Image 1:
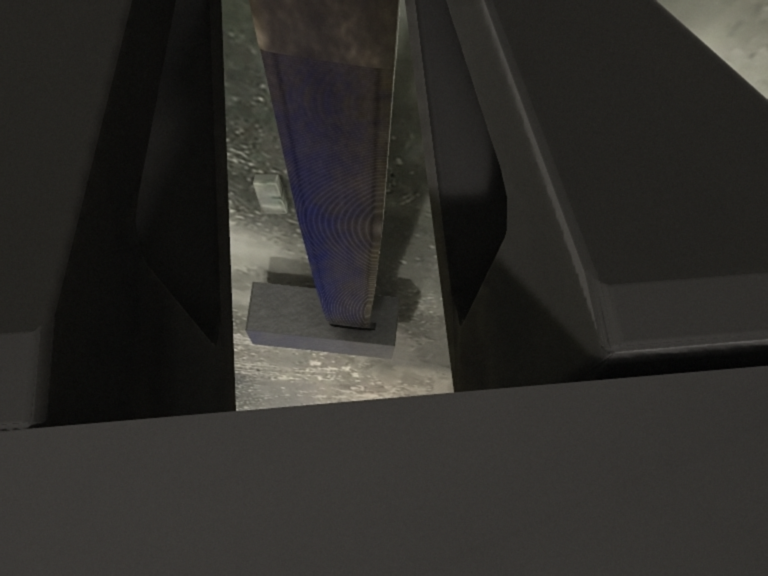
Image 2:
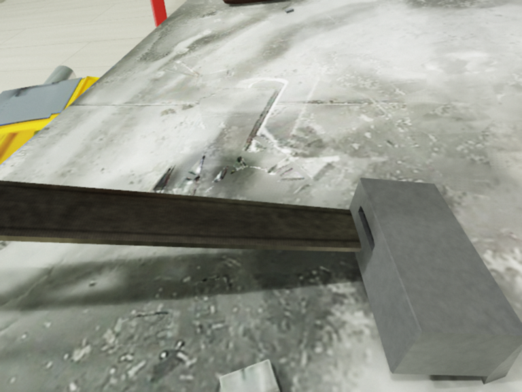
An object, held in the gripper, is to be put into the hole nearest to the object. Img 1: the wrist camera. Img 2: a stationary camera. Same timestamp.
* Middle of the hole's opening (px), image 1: [352, 324]
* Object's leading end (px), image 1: [347, 322]
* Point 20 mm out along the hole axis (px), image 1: [352, 313]
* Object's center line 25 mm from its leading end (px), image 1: [346, 307]
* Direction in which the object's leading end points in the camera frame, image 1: [-0.02, 0.26, 0.97]
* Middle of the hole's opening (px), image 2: [366, 226]
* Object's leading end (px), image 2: [354, 229]
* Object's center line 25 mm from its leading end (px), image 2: [280, 224]
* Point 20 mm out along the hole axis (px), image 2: [308, 222]
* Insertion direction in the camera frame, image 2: [0.99, 0.07, 0.11]
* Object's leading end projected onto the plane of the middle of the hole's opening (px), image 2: [368, 230]
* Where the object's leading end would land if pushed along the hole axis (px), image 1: [347, 324]
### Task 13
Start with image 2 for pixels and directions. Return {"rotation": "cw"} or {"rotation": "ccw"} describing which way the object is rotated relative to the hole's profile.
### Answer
{"rotation": "cw"}
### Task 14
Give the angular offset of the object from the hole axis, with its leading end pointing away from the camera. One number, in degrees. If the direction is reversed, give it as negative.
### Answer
1
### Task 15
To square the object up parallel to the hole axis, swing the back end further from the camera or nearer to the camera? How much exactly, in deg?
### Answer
1 deg further
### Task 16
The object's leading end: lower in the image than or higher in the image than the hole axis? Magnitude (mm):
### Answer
1.1 mm lower
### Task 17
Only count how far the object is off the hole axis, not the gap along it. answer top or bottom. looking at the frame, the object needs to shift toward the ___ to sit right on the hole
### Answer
top
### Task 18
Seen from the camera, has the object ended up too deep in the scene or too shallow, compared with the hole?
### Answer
Too shallow
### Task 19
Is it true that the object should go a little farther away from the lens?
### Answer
Yes
